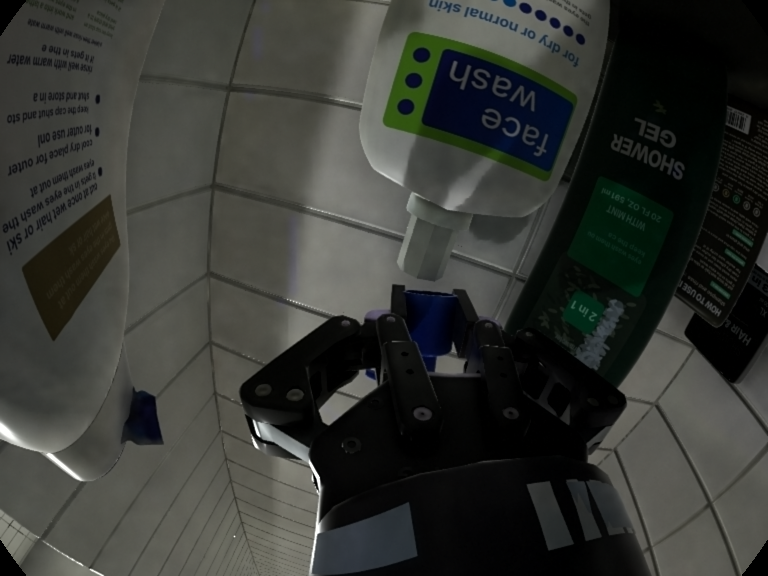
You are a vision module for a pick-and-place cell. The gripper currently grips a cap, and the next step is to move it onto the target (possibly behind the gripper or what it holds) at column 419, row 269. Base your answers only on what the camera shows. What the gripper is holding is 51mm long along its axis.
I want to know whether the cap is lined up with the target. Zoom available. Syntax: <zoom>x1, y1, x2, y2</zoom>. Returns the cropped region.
<zoom>370, 230, 540, 400</zoom>
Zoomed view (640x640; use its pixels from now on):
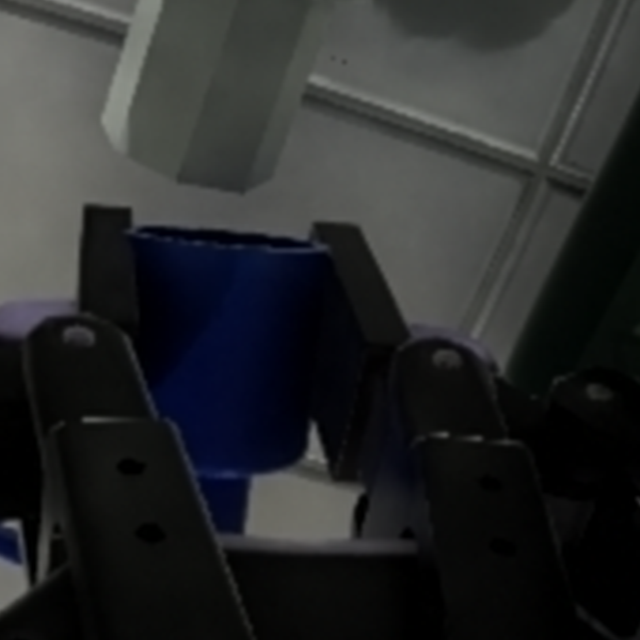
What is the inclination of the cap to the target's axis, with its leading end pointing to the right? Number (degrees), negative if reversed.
-15
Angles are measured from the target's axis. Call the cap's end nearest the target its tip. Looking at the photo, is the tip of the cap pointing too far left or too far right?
It's pointing too far left.
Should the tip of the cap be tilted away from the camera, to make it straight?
No
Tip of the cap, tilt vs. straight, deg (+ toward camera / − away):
-20°
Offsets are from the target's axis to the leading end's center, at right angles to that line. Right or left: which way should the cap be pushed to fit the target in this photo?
It should be pushed to the left.
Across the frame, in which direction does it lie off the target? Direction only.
right
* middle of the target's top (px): (186, 149)
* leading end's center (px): (226, 237)
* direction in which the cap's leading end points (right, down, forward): [0.07, -0.99, -0.07]
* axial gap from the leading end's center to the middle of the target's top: 9.8 mm
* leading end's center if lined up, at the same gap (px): (165, 210)
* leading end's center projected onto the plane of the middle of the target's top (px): (248, 176)
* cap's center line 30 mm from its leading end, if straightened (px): (161, 404)
